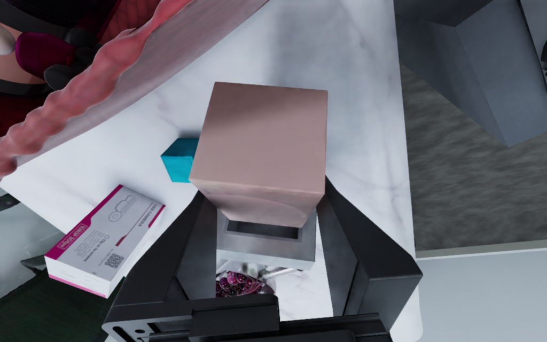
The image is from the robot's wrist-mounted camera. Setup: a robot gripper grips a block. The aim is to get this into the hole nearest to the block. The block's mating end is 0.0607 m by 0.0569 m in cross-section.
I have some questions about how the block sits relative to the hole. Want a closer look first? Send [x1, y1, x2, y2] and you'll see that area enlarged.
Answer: [180, 70, 390, 280]
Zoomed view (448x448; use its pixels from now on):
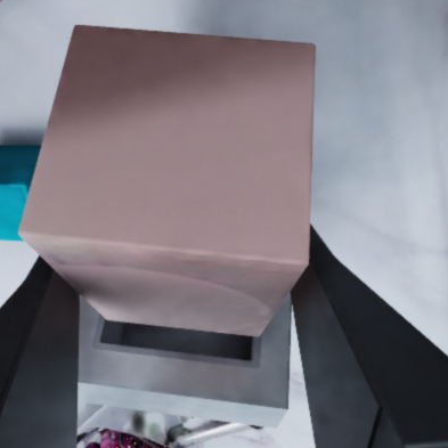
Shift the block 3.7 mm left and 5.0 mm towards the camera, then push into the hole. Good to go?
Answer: Not yet. Swing the block's back end 9° away from the camera, pivoting on its leading end. Then make that move, and guide it straight in.
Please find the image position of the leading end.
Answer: (190, 259)
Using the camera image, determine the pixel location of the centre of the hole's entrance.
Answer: (185, 284)
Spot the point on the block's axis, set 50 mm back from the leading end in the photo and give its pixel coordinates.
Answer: (186, 212)
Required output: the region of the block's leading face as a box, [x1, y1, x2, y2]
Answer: [105, 190, 268, 337]
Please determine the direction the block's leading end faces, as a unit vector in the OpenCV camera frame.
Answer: [0.01, 0.38, 0.93]
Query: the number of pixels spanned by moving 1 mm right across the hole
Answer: 2.3
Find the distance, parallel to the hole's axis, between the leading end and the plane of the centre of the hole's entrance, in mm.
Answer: 12.7 mm
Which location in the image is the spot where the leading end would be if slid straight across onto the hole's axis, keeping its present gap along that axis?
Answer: (183, 271)
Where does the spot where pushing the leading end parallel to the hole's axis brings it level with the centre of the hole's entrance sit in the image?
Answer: (192, 272)
